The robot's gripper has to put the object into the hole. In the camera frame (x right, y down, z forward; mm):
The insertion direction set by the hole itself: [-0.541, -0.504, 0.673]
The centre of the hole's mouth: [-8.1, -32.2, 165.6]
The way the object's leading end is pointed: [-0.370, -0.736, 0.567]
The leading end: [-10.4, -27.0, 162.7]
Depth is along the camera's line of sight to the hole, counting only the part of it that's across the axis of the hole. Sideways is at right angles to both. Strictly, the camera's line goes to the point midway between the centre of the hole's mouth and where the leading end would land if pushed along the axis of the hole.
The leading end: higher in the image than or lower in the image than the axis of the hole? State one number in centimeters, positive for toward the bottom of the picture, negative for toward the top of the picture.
+0.5

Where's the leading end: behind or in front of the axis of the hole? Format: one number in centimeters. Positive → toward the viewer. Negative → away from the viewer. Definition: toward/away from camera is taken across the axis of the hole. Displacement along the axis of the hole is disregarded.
+0.2

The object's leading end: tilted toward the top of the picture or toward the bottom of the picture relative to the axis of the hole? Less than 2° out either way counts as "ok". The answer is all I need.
up
